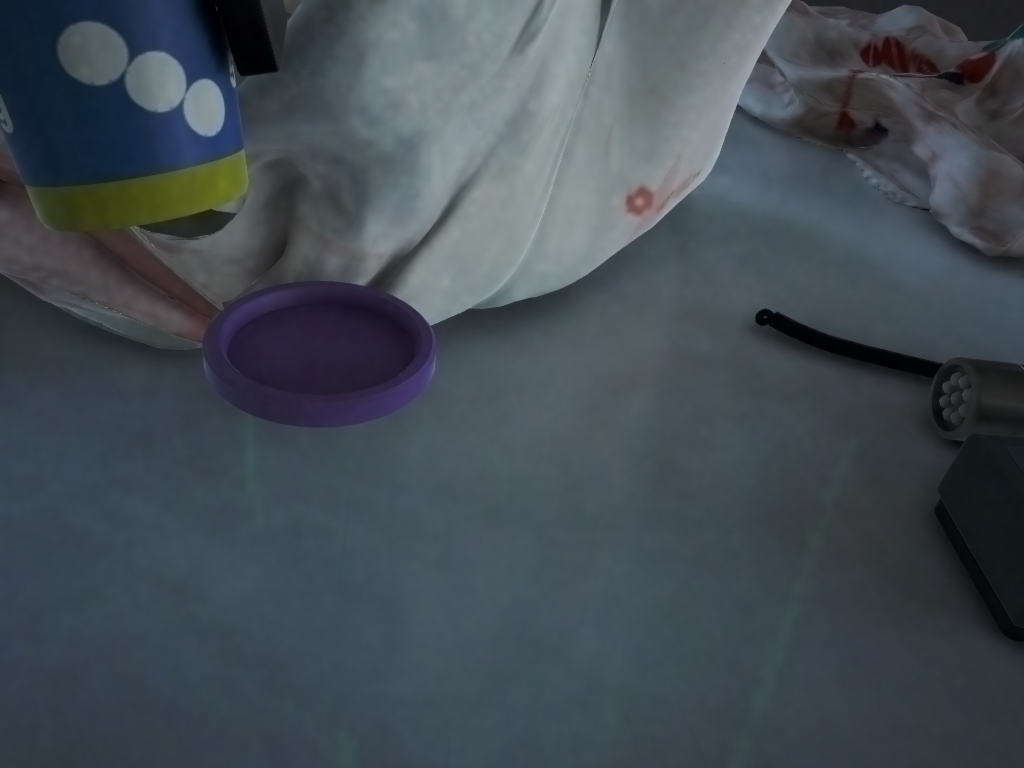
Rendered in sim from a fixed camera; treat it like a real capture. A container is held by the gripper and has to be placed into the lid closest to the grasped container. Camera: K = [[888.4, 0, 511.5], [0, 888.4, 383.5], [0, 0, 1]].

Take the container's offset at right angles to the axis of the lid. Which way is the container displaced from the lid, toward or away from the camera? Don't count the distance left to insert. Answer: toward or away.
toward
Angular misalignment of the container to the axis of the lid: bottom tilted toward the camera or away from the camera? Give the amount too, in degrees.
Toward, 14.5°
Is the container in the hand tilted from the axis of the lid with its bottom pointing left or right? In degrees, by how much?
Right, 9.9°
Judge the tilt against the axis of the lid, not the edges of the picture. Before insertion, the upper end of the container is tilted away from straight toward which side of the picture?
Left
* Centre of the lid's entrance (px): (322, 335)
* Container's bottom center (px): (149, 205)
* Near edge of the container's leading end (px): (135, 227)
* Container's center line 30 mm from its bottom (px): (103, 38)
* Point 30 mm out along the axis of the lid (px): (323, 213)
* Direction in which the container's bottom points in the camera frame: [0.10, 0.90, 0.41]
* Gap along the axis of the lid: 0.0325 m
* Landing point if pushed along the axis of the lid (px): (165, 345)
